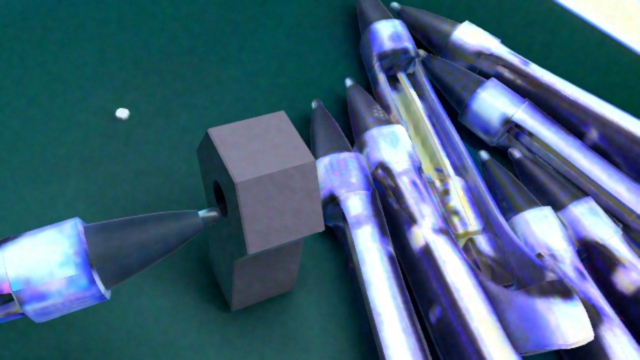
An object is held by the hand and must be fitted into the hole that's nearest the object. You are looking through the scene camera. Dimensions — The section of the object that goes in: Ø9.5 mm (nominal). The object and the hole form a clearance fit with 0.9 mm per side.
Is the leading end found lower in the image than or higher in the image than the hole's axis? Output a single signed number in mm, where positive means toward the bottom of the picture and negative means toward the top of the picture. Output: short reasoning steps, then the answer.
Leading end at x=220, y=212, hole at x=220, y=198
Gap along the axis ≈ 2.6 mm
Pushed straight in, it lands at x=229, y=209
Its miss has a component of 12.8 px toward the bottom of the picture
Scale that way ≈ 3.7 px/mm
Offset = 12.8 / 3.7 = 3.5 mm
So: 3.5
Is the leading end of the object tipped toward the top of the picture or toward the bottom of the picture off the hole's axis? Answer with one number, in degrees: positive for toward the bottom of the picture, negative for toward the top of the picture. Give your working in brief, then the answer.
Leading end at x=220, y=212
50 mm back along its center line: x=28, y=288
If it were straight, that would be at x=18, y=272
The difference has a component of 18.4 px toward the bottom of the picture
At about 4.17 px/mm, that's 18.4 / 4.17 = 4.4 mm
Its rear end leans asin(4.4 / 50) = 5° that way, so its leading end points toward the top of the picture
So: -5
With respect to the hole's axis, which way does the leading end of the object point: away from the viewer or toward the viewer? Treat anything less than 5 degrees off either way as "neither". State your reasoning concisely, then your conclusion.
If it were straight, the object would be seen about 77° from end-on
It's seen about 86° from end-on
Its rear end leans 86 - 77 = 9° away from the viewer, so its leading end points toward the viewer
So: Toward
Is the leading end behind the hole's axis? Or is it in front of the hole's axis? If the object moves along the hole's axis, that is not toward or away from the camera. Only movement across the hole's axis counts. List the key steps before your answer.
Leading end at x=220, y=212, hole at x=220, y=198
Gap along the axis ≈ 2.6 mm
Pushed straight in, it lands at x=229, y=209
Its miss has a component of 5.9 px toward the viewer
Scale that way ≈ 0.86 px/mm
Offset = 5.9 / 0.86 = 6.9 mm
So: In front
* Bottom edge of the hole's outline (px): x=226, y=218
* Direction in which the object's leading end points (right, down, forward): [0.90, -0.36, 0.24]
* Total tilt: 10 degrees
